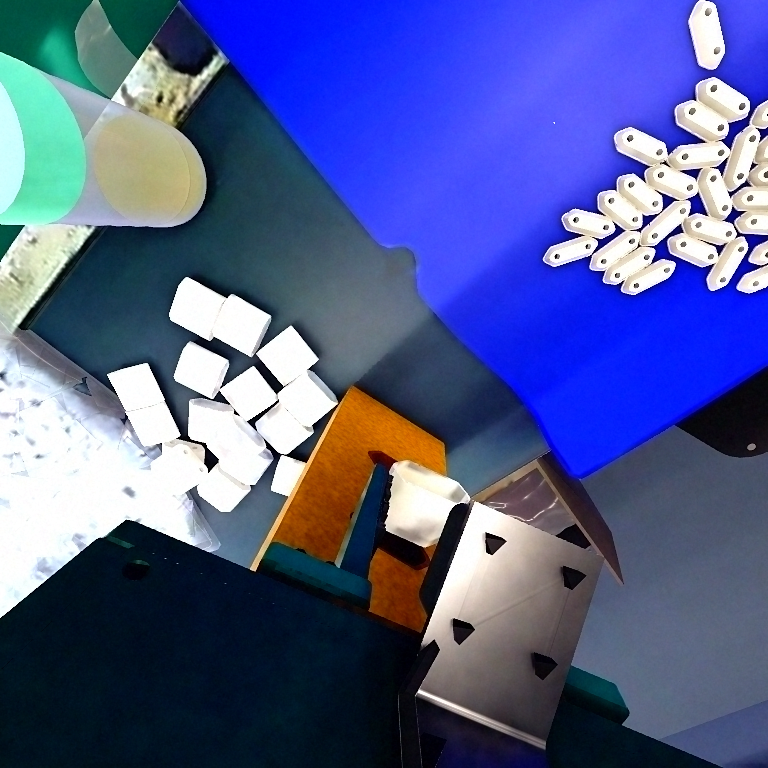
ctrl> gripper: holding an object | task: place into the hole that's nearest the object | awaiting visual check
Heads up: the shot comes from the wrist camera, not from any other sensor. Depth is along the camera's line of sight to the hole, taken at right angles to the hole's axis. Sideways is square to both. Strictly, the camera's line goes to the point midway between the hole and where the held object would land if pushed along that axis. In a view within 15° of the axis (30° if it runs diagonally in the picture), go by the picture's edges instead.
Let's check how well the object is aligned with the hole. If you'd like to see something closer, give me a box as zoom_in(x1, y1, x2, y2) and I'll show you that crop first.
zoom_in(310, 450, 470, 610)
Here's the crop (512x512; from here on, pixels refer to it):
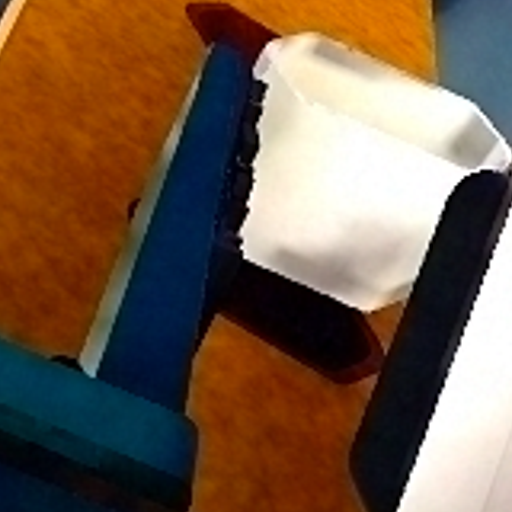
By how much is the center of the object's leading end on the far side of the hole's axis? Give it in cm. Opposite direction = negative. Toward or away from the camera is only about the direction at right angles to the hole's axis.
-0.03
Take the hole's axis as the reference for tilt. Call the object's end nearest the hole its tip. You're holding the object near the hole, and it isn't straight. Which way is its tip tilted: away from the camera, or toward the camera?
away
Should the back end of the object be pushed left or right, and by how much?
Right, 4°
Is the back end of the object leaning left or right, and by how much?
Left, 4°
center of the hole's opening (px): (258, 284)
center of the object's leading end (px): (296, 243)
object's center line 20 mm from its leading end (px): (354, 155)
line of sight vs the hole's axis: 54°
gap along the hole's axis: 0.97 cm
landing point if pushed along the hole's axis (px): (259, 286)
